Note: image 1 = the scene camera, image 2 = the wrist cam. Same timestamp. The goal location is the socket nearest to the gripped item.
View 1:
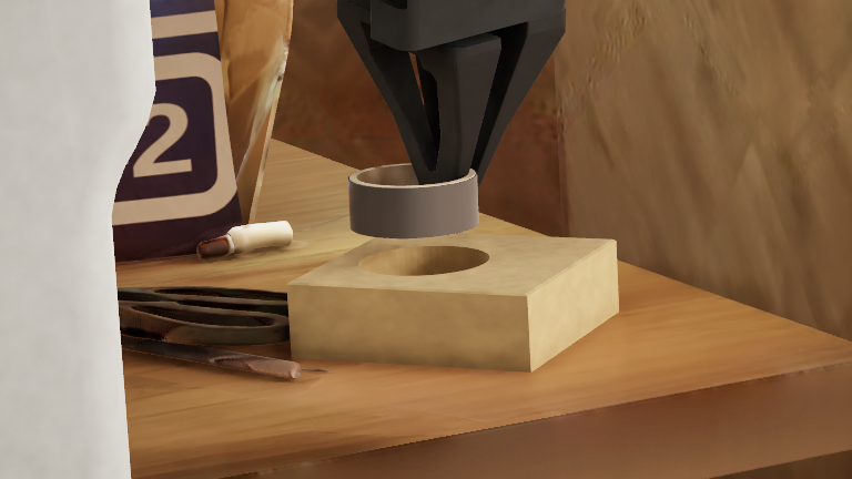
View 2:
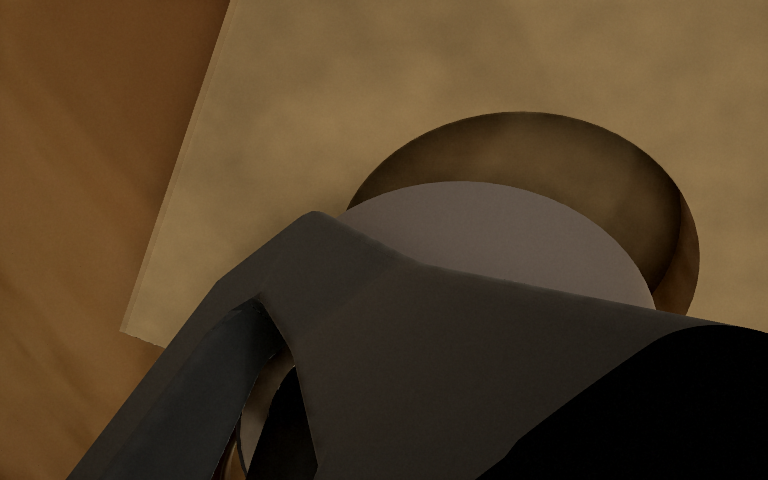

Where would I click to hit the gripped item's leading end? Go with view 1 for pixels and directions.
[414, 225]
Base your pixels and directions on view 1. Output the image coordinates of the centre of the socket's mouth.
[424, 260]
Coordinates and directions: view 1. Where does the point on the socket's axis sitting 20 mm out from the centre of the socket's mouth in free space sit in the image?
[420, 203]
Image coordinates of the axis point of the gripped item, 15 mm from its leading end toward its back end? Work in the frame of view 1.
[412, 183]
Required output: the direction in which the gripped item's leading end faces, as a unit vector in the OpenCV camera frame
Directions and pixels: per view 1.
[0.04, 0.98, 0.21]
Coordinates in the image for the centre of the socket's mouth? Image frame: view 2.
[512, 277]
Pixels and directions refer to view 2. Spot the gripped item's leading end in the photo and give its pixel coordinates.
[460, 348]
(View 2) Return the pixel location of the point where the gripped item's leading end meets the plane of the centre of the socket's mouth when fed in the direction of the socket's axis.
[462, 292]
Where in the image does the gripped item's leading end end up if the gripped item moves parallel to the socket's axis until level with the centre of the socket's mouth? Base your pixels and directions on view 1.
[416, 257]
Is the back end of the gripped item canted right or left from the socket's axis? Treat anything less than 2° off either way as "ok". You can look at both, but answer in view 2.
ok
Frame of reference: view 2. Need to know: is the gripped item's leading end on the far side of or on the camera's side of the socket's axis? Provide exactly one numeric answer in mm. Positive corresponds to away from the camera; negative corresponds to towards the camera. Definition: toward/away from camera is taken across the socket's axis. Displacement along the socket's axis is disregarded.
2.2
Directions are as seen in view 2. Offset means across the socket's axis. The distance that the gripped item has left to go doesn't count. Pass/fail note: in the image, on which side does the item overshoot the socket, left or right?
Left
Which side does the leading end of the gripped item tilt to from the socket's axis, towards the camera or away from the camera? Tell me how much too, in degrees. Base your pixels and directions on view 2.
Away, 1°
